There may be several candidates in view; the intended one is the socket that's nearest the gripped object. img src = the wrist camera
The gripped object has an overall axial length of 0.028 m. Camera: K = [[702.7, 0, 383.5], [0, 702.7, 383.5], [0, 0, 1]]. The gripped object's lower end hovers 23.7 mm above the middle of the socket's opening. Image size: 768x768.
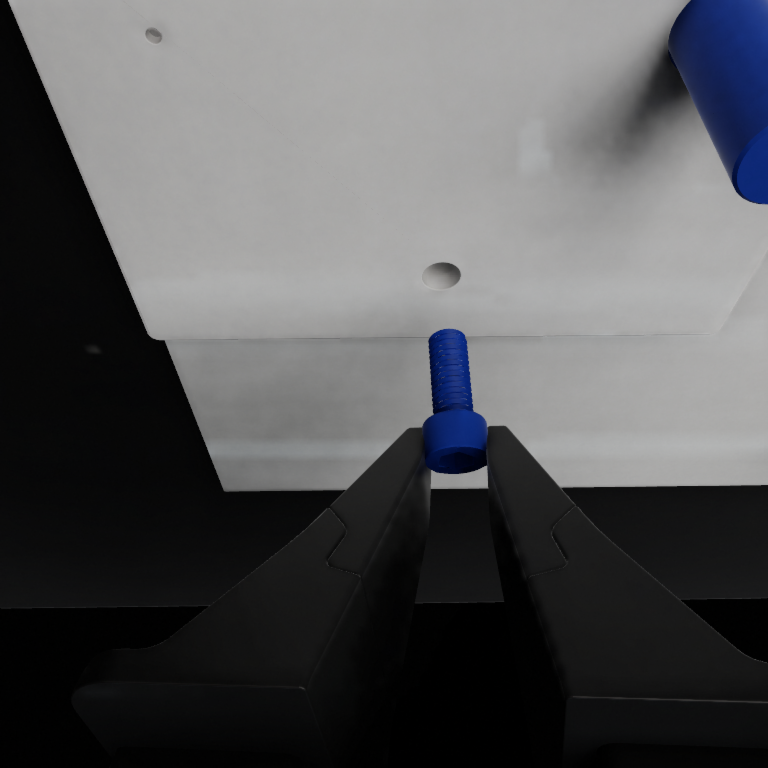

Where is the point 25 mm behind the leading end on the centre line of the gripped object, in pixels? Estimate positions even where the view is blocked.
[455, 446]
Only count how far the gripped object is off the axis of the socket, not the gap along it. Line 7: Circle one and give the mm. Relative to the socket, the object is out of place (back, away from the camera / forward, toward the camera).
Forward, toward the camera, 5.3 mm
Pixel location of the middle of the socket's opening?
[441, 276]
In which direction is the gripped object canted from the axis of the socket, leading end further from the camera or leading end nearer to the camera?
nearer
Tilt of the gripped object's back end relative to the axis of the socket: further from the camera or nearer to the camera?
further
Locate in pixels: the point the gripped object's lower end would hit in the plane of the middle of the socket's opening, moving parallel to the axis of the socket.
[440, 260]
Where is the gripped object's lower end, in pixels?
[447, 339]
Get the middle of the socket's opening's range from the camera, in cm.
16.9 cm
